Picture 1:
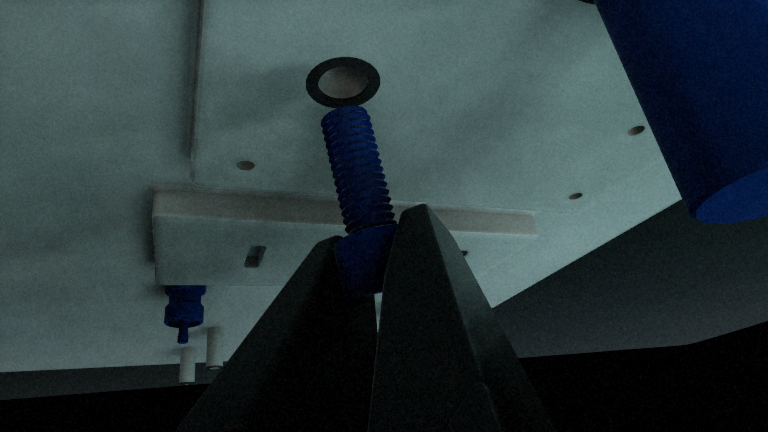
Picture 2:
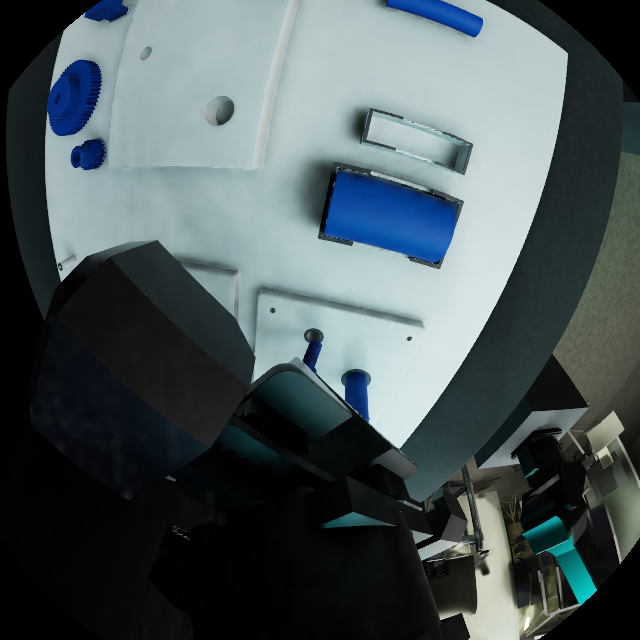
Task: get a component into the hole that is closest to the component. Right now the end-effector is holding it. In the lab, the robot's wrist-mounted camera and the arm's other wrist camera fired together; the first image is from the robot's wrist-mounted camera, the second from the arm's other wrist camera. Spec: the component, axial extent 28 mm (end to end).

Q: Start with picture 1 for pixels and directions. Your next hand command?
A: Swing the component's rear end 7° to the left and 12° toward the viewer, pivoting on its leading end. Shift the component 0.23 cm away from the viewer. Then push it straight in.
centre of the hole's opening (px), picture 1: [343, 84]
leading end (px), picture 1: [344, 118]
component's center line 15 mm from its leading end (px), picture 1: [365, 203]
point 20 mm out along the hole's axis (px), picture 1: [354, 181]
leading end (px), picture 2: [315, 344]
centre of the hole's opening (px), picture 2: [313, 336]
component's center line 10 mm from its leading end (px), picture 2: [311, 356]
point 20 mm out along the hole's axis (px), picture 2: [310, 356]
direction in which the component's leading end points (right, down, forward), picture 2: [0.26, -0.65, 0.72]
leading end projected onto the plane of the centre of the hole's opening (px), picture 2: [317, 335]
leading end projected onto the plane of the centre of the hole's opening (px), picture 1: [340, 75]
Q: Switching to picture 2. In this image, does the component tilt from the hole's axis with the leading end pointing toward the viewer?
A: yes
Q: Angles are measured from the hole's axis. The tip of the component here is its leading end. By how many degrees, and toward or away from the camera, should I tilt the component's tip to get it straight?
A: 10 degrees, away from the camera.
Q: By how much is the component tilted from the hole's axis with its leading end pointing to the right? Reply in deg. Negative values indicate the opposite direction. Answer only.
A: 9
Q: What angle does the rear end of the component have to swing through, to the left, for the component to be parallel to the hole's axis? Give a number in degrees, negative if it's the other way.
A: -9
